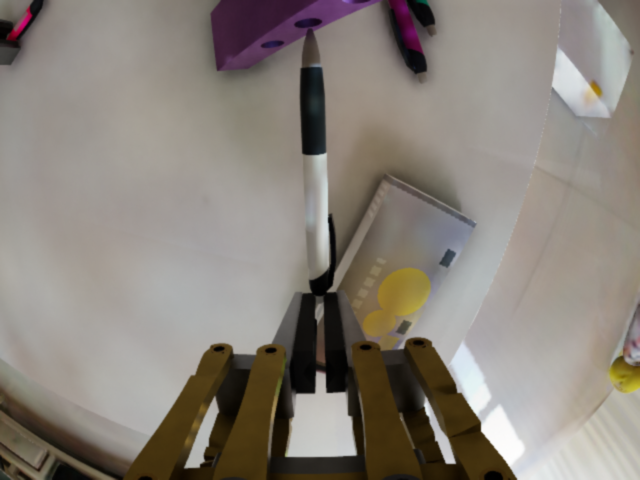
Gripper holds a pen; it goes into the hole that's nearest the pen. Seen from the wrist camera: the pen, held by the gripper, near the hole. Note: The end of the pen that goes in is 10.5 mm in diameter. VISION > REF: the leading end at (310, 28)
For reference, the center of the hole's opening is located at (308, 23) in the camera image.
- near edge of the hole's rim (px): (307, 18)
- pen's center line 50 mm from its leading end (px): (313, 141)
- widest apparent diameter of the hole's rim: 28 px
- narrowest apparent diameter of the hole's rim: 9 px
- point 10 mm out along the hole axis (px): (311, 43)
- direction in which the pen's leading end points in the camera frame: [-0.03, -0.88, -0.48]
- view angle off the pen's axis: 79°
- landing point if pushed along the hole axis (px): (308, 20)
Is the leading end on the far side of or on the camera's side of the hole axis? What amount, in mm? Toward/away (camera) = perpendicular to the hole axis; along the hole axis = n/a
camera's side, 3.2 mm
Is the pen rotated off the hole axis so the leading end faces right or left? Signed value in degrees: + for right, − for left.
6
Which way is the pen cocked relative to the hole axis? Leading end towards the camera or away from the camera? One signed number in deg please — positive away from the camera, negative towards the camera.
-8
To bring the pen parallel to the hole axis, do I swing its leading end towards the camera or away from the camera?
away
